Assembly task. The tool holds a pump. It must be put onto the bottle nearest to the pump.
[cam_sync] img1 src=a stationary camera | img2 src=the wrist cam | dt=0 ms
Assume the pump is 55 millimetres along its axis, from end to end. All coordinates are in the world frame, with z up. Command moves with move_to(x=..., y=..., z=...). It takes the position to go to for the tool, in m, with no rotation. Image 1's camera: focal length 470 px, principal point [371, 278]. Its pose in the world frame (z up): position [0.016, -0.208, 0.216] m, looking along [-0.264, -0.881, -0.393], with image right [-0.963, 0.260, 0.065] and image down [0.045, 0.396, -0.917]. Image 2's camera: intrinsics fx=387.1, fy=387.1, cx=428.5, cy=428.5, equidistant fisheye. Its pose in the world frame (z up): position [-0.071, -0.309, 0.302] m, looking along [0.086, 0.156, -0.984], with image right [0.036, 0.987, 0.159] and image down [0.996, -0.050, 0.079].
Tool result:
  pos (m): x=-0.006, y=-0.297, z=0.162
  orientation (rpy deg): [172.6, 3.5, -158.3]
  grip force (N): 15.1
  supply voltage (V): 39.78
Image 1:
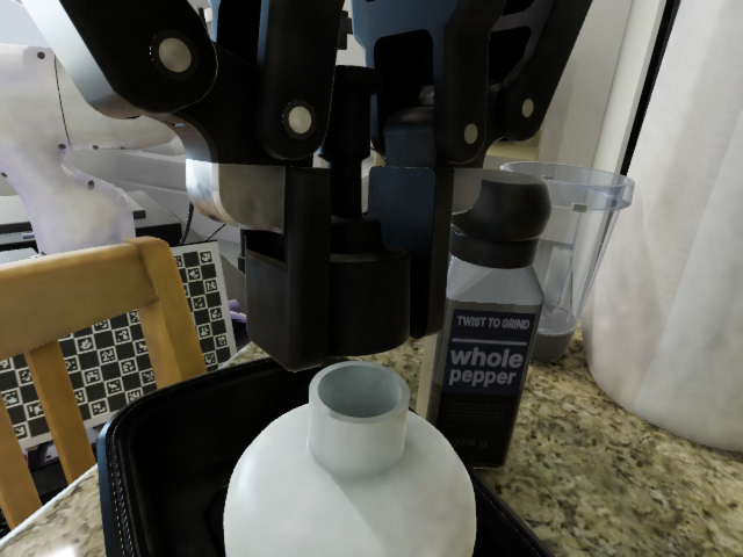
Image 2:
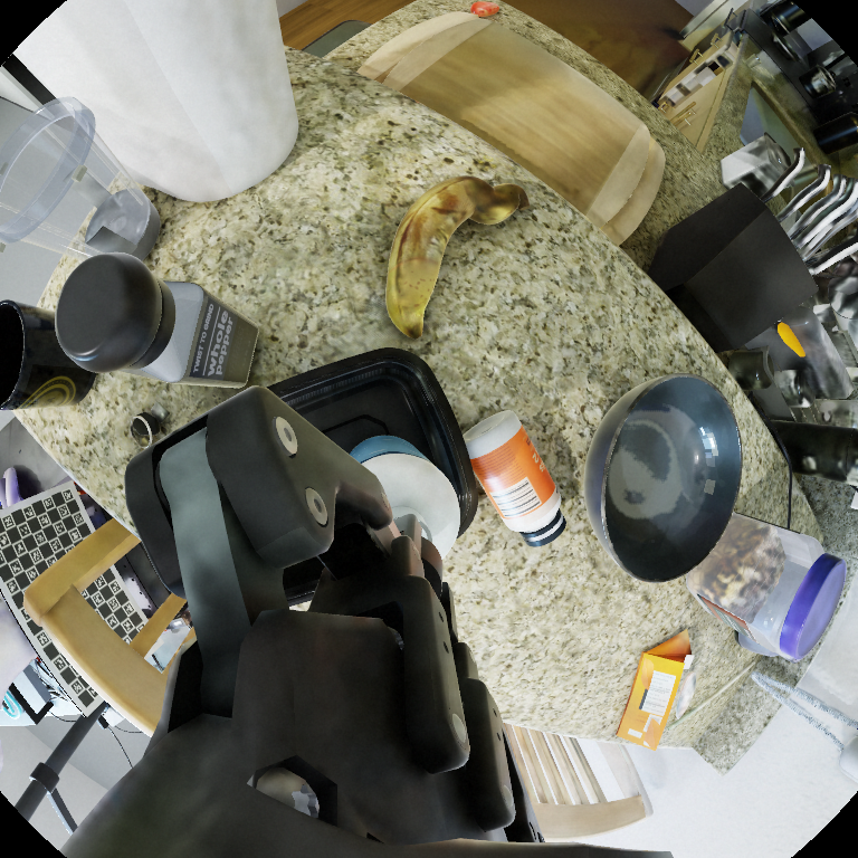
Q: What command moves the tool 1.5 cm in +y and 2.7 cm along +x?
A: move_to(x=0.021, y=-0.282, z=0.162)

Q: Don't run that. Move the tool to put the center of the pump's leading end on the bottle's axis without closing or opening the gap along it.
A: move_to(x=-0.010, y=-0.296, z=0.162)
